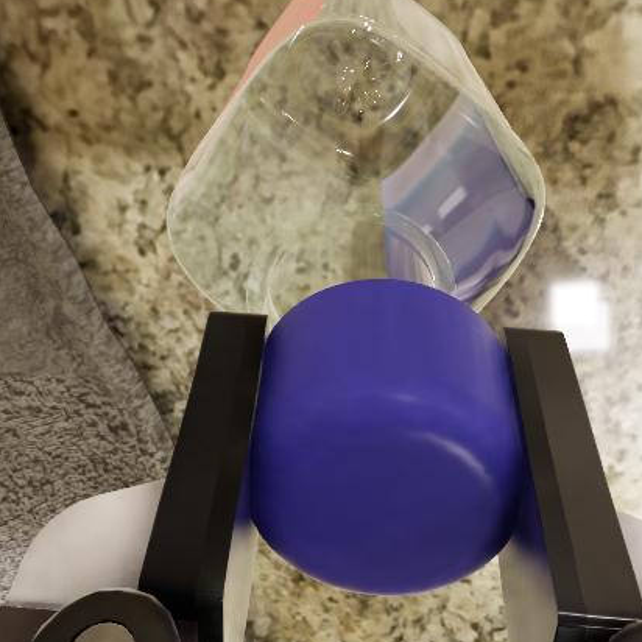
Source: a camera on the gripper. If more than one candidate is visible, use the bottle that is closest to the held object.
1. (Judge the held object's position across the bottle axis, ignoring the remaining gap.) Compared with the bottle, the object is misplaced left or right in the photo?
Right
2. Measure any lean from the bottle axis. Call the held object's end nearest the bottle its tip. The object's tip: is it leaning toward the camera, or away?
toward
